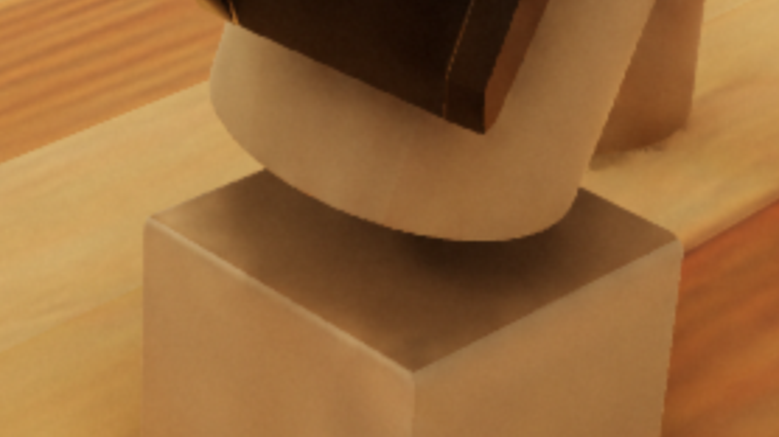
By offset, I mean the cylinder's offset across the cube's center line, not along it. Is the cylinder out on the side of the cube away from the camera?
Yes

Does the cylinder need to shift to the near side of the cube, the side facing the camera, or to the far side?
near

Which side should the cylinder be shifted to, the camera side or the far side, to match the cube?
The camera side, 1.8 mm.

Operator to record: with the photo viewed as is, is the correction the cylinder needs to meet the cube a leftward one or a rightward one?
Rightward

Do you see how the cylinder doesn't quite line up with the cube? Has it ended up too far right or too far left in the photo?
It's ended up too far left.

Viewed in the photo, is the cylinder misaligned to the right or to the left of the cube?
Left

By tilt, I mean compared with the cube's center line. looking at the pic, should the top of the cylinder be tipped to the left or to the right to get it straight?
left
